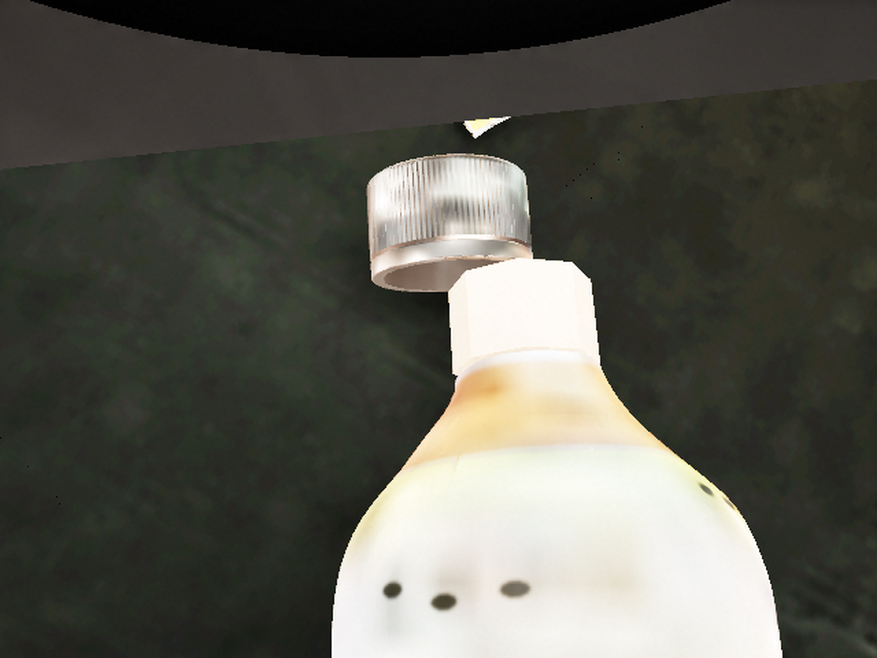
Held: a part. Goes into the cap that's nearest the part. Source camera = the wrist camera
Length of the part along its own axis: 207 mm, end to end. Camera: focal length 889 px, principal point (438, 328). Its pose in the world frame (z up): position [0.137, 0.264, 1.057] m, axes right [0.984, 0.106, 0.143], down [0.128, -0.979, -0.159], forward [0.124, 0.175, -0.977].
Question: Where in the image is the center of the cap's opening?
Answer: (452, 274)
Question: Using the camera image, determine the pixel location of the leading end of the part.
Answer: (519, 285)
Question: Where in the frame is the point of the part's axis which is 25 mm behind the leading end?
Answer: (530, 423)
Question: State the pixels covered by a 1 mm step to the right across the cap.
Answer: 5.2
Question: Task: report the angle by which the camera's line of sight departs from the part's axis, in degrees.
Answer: 69°
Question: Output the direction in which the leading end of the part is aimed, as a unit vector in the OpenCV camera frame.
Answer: [-0.05, -0.95, 0.31]
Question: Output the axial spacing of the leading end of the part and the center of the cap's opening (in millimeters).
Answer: 5 mm
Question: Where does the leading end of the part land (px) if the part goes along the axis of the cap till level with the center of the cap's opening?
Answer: (516, 258)
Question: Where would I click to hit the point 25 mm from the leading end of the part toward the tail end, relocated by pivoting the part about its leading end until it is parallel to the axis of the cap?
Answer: (530, 426)
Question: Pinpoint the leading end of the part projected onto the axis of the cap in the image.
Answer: (454, 300)
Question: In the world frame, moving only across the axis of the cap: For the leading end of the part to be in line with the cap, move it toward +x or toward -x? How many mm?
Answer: -x, 10 mm
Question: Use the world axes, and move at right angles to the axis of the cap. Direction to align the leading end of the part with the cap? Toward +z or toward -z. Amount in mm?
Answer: -z, 12 mm
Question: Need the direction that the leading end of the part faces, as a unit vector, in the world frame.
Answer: [-0.13, 0.98, -0.16]
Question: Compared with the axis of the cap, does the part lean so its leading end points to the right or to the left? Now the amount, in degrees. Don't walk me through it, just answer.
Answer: 0°
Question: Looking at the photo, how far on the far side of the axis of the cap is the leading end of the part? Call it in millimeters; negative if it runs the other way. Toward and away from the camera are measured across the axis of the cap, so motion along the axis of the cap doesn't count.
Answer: -10
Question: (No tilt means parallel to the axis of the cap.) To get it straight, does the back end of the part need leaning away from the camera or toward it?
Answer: Away from the camera
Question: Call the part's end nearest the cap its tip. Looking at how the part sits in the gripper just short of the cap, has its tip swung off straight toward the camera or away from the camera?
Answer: Its tip has swung 10° away from the camera.
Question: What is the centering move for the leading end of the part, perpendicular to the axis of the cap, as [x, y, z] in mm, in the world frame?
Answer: [-9.5, -1.6, -12.2]
